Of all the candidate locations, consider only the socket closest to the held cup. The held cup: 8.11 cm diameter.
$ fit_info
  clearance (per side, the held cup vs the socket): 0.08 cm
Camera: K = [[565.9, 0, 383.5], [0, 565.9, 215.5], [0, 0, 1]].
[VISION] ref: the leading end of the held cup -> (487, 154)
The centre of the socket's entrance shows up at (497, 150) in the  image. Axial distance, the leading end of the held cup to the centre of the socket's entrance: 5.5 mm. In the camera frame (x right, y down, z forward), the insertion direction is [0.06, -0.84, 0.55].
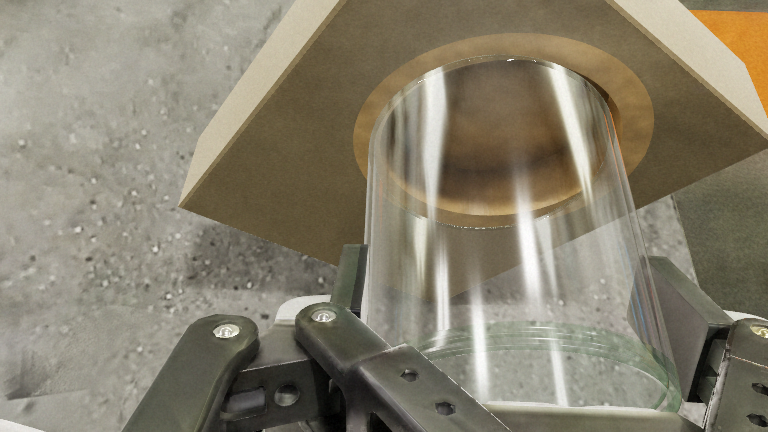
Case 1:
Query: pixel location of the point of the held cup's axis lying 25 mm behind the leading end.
(493, 210)

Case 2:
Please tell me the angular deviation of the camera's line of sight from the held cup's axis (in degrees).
45

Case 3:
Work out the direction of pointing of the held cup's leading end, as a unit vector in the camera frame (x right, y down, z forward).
[0.05, -0.77, 0.63]

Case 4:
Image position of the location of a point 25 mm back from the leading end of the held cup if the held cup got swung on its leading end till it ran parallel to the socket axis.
(491, 215)

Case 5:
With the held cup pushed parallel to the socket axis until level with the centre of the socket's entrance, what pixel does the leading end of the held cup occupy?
(487, 141)

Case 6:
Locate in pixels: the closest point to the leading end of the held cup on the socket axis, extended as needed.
(498, 163)

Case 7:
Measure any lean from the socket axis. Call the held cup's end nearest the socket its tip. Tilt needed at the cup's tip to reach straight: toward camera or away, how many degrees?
Toward, 6°

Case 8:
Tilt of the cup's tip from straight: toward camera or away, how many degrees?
Away, 6°

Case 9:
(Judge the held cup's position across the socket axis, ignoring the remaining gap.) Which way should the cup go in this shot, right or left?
It should go right.

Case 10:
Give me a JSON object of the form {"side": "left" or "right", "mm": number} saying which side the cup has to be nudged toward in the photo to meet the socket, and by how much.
{"side": "right", "mm": 3.4}

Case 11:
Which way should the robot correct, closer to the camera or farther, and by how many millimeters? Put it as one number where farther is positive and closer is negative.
+5.5 mm

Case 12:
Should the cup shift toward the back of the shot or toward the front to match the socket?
Toward the back
